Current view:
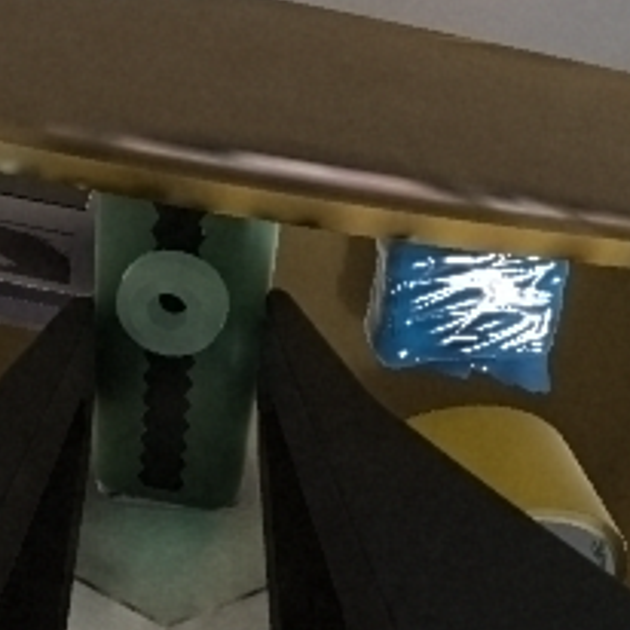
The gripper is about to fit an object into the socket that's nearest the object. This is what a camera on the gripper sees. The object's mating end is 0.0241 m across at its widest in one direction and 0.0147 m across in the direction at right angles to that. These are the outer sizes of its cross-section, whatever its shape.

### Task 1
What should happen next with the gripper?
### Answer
Roll the object 11° counterclockwise, as seen from its rear end. Move the object 3 mm away from the camera. Then push it straight in.

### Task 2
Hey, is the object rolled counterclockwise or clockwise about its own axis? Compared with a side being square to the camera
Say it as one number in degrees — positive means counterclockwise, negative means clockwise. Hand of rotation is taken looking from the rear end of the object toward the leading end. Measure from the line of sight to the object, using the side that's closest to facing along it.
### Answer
-10

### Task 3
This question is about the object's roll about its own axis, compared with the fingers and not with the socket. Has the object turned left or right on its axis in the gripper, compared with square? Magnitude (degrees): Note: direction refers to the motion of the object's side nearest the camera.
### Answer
Left, 11°
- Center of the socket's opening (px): (172, 475)
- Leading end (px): (168, 485)
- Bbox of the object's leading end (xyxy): [102, 454, 234, 516]
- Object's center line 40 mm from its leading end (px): (185, 278)
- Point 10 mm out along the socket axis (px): (177, 431)

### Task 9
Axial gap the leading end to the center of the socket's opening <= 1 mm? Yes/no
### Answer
Yes
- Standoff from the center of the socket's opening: 0 mm
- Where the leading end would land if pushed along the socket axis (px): (168, 486)
